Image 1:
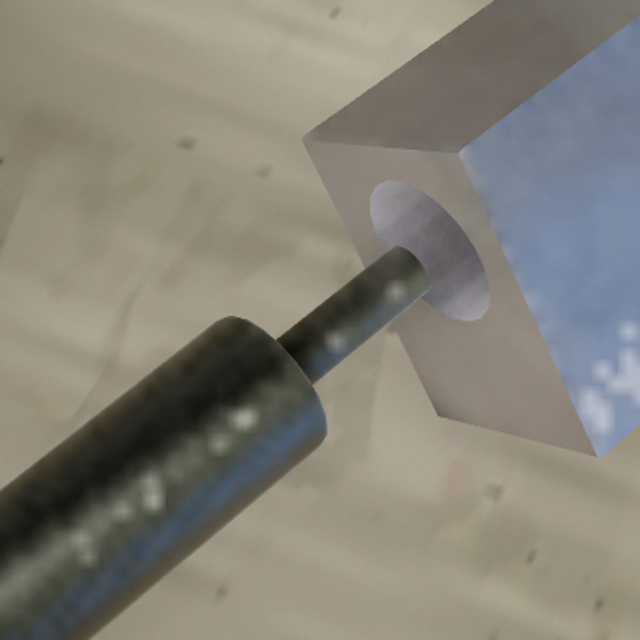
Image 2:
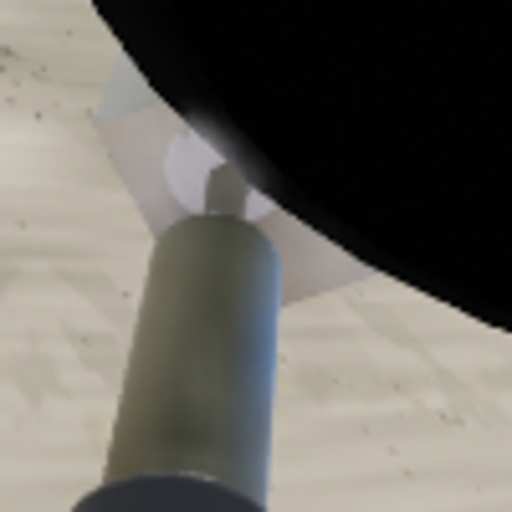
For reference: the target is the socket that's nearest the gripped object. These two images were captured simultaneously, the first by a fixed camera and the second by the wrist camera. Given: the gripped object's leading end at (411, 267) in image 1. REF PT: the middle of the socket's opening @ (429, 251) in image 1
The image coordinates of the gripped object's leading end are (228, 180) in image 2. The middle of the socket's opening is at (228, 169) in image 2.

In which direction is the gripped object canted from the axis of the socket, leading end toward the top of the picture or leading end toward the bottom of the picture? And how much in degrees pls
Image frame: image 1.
Up, 1°
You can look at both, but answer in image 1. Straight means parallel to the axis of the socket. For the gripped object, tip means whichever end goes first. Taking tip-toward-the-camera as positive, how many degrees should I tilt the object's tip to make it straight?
-4 degrees
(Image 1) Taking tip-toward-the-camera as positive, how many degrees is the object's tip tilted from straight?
4 degrees
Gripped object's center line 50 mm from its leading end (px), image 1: (136, 490)
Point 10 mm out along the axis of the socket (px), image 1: (378, 291)
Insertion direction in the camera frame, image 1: [0.69, -0.54, 0.48]
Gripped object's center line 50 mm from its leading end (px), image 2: (202, 357)
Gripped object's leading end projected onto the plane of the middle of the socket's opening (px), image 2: (229, 171)
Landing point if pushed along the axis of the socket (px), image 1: (429, 253)
